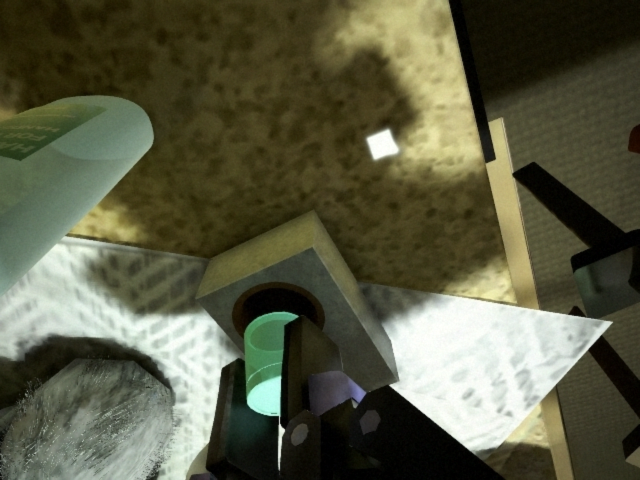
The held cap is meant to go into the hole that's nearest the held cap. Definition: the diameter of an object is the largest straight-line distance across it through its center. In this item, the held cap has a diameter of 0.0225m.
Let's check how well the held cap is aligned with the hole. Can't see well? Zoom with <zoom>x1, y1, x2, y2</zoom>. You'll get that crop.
<zoom>200, 250, 350, 400</zoom>
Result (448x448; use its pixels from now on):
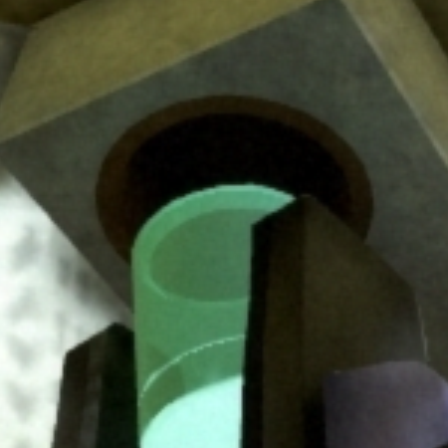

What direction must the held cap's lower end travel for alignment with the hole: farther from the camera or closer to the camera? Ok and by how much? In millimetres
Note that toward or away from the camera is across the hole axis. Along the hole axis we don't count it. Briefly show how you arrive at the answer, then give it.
Leading end at (227, 246), hole at (234, 206)
Gap along the axis ≈ 2.9 mm
Pushed straight in, it lands at (229, 229)
Its miss has a component of 23.5 px farther from the camera
Scale that way ≈ 6.21 px/mm
Offset = 23.5 / 6.21 = 3.8 mm
=> closer, 3.8 mm

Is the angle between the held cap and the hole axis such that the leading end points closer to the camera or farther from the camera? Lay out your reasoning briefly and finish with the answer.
If it were straight, the held cap would be seen about 44° from end-on
It's seen about 51° from end-on
Its back end leans 51 - 44 = 7° farther from the camera, so its leading end points closer to the camera
=> closer

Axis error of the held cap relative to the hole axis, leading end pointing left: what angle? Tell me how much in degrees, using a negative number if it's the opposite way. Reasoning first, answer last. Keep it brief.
Leading end at (227, 246)
10 mm back along its center line: (235, 315)
If it were straight, that would be at (219, 309)
The difference has a component of 16.3 px right
At about 8.86 px/mm, that's 16.3 / 8.86 = 1.8 mm
Its back end leans asin(1.8 / 10) = 10° that way, so its leading end points left
=> 10

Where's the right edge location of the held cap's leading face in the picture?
(319, 242)

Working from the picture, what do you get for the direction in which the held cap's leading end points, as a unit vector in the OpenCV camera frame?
[-0.17, -0.62, 0.77]
